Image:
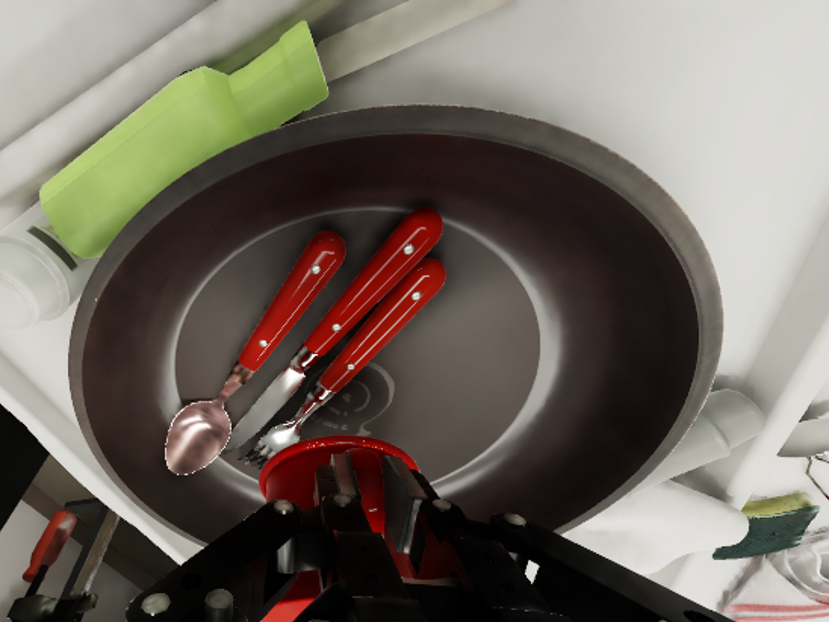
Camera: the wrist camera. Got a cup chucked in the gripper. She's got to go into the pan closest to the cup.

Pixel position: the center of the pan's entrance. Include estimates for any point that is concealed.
[345, 458]

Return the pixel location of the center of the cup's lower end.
[337, 480]

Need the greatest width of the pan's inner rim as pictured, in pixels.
613

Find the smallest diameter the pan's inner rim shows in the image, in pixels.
437

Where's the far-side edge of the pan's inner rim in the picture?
[348, 576]

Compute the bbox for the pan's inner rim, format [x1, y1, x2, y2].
[83, 136, 694, 575]

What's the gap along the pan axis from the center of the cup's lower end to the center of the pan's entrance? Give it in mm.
5 mm

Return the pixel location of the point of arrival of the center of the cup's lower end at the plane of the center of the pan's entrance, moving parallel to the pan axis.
[337, 473]

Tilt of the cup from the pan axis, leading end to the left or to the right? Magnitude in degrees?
1° left

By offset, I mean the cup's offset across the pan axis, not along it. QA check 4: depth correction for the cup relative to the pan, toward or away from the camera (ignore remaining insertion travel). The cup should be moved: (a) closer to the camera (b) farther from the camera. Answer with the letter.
a

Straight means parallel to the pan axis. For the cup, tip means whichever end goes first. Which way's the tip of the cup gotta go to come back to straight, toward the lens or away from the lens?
Away

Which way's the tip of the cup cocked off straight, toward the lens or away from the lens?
Toward
